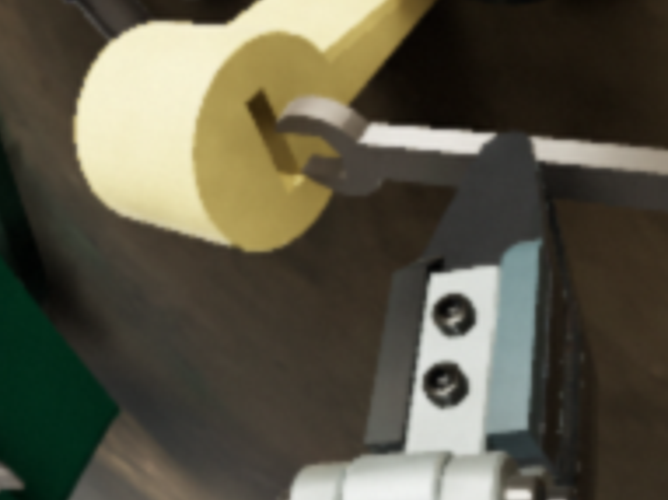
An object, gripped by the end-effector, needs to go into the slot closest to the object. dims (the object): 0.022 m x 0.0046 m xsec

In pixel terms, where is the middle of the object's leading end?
[293, 143]

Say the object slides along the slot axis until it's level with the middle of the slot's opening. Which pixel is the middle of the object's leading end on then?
[268, 139]

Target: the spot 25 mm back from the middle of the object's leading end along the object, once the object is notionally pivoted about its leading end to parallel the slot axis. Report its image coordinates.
[398, 161]

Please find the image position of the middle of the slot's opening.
[275, 141]

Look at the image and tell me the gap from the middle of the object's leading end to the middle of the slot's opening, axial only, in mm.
6.6

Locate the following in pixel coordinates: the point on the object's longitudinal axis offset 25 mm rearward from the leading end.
[400, 154]

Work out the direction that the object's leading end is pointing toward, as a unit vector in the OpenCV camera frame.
[-0.82, -0.11, 0.56]

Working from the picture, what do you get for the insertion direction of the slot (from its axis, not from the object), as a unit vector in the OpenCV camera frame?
[-0.80, -0.16, 0.58]

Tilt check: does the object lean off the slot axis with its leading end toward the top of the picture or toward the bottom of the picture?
down

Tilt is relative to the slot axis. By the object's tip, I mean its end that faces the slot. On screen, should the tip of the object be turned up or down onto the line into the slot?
up

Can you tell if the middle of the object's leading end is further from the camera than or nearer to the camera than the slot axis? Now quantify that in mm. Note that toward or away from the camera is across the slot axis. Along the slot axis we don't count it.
2.1 mm nearer

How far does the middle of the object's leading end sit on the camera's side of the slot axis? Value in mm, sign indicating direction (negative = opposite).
2.1

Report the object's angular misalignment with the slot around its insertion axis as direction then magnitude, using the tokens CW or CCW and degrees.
CCW 8

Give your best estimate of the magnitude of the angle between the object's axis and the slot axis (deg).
3
